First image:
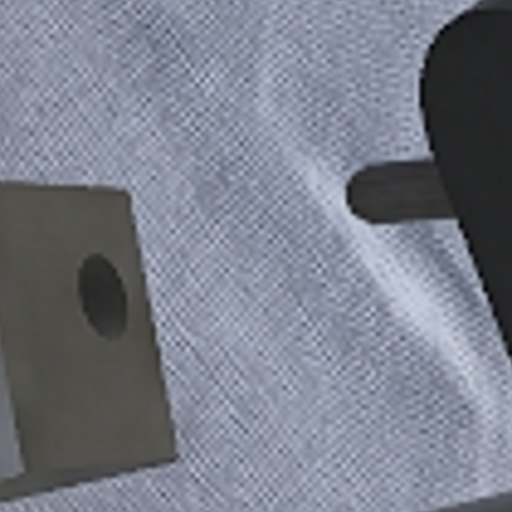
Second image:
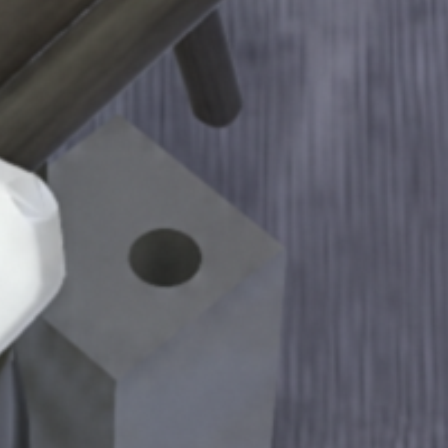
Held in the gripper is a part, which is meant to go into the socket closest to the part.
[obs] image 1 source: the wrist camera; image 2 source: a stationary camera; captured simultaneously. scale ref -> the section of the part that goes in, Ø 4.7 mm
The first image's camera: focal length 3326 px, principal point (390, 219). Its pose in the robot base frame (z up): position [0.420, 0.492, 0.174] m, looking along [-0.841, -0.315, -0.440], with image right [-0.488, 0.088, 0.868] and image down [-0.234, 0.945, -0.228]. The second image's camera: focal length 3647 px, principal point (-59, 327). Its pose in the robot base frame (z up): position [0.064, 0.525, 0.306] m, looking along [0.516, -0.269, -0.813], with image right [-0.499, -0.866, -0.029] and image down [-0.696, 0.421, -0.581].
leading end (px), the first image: (357, 196)
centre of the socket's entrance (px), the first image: (103, 297)
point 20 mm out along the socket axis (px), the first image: (339, 235)
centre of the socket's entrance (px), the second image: (165, 257)
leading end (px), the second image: (220, 113)
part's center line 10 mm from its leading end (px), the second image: (199, 38)
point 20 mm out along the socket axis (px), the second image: (170, 114)
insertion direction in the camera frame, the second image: [0.03, 0.58, 0.81]
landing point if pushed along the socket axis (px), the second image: (212, 259)
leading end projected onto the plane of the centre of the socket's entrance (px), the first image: (118, 260)
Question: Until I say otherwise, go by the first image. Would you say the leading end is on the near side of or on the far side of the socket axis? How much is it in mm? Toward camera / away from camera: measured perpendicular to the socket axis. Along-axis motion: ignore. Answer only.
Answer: 3.4 mm to the far side
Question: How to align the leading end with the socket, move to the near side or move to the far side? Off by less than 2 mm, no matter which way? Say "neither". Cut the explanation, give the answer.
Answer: near side
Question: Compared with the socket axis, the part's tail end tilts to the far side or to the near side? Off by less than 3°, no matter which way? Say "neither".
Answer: near side
